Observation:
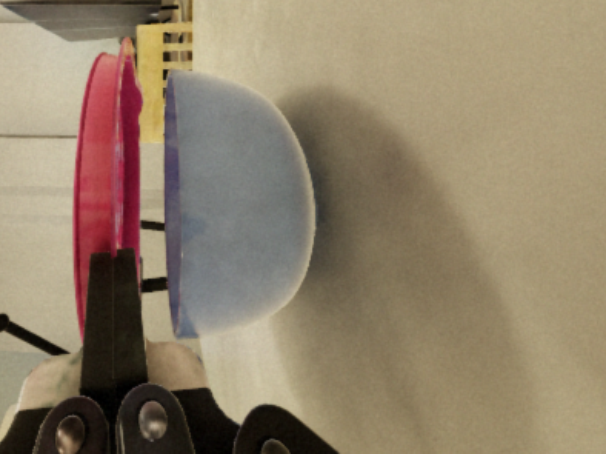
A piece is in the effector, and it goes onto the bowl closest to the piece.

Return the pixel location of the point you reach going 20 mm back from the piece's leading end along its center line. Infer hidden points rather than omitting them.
(110, 186)
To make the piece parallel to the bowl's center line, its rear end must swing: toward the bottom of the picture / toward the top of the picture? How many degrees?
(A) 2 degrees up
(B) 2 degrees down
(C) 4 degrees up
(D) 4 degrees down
A
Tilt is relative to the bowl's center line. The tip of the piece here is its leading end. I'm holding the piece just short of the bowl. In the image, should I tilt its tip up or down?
Down
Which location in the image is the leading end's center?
(143, 185)
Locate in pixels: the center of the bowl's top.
(168, 186)
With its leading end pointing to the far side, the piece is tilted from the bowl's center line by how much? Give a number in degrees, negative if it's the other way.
-1
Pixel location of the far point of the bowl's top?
(163, 185)
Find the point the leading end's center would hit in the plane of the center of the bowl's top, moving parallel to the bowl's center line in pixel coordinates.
(170, 186)
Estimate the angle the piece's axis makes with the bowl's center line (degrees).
2 degrees
